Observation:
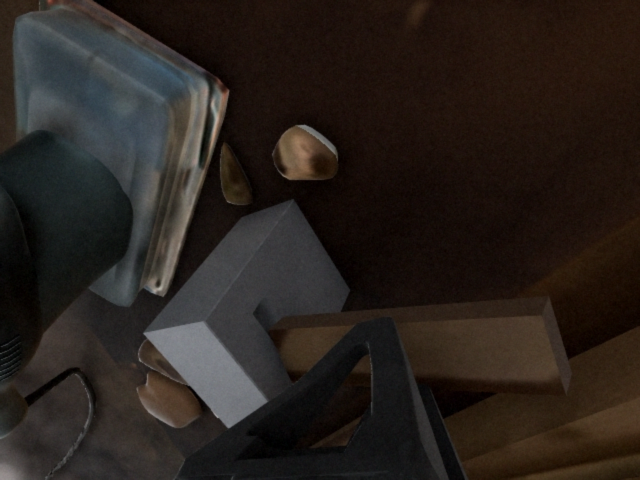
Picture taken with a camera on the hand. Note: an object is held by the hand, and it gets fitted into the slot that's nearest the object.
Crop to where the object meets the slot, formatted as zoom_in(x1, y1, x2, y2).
zoom_in(180, 140, 520, 480)
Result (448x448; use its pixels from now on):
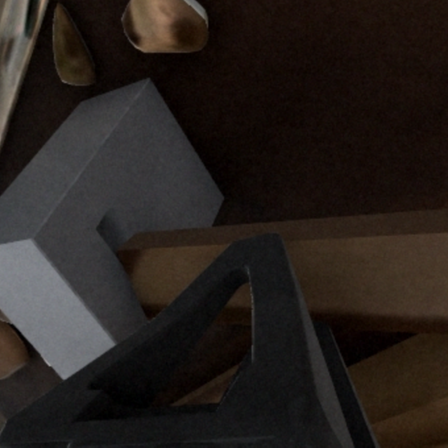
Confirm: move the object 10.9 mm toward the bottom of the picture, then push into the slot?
No. That move goes the wrong way. Tilt the object's rear end 4 degrees toward the top of the picture and 5 degrees to the far side, pivoting on its leading end. Twist it 14 degrees counterclockwise, as seen from its rear end. Move the object 10.9 mm toward the top of the picture. Then slide it straight in.
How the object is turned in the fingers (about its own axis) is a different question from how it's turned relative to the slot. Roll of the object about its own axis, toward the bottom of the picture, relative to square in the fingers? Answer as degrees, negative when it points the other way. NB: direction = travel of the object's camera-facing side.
-12
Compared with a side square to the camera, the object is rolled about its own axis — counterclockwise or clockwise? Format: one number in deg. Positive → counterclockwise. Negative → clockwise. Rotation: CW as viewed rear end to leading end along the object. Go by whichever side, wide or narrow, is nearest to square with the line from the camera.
33
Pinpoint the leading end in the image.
[142, 276]
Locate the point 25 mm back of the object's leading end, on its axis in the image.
[198, 275]
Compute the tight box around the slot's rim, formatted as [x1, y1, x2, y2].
[95, 204, 152, 287]
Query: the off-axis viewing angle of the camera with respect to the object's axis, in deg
45
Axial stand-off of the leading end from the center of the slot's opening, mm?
6.1 mm
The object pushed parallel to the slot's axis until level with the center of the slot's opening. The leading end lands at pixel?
[128, 277]
